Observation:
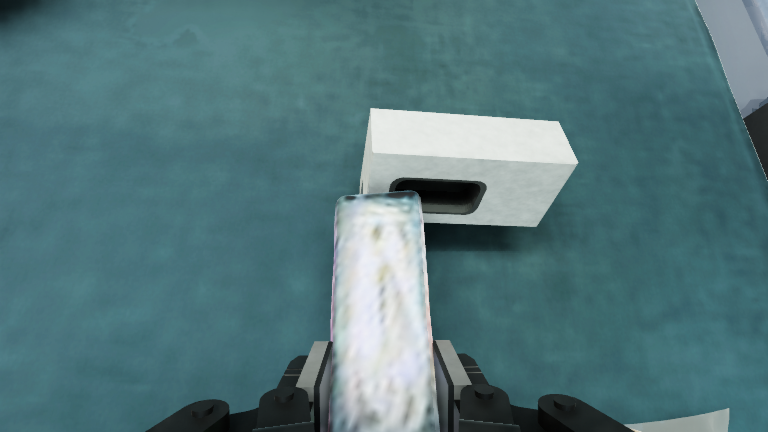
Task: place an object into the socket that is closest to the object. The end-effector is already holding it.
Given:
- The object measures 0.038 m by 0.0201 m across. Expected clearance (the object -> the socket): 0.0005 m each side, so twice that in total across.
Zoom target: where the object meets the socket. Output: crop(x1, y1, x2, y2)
crop(230, 22, 640, 432)
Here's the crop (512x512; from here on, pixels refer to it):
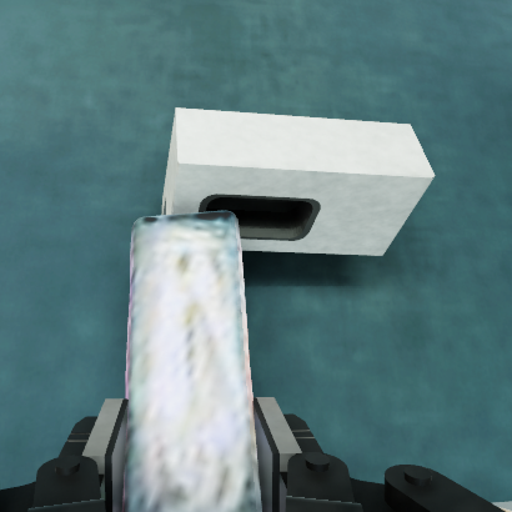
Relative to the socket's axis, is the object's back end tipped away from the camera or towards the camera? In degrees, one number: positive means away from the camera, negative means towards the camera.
2.6
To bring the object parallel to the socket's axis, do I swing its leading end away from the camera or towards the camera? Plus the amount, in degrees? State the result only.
2.6° away
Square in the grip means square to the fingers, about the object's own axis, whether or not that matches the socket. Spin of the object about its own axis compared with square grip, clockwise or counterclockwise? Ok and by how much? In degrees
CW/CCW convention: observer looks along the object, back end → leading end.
6.8° counterclockwise
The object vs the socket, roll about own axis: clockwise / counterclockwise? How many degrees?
13.0° counterclockwise
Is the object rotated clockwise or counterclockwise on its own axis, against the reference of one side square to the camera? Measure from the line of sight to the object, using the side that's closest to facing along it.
Counterclockwise
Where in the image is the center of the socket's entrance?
(256,218)
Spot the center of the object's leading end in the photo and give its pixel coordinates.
(185,224)
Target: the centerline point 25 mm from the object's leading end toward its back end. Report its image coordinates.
(187,283)
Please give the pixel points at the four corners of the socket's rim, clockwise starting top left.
(208,196), (316,201), (300,238), (200,234)
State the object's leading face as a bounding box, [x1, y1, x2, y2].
[134, 205, 234, 242]
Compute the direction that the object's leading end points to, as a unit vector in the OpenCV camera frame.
[-0.03, -0.81, 0.59]
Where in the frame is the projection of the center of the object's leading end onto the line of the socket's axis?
(257,221)
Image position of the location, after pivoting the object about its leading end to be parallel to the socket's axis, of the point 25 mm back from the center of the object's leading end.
(188,281)
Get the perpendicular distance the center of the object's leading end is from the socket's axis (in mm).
26
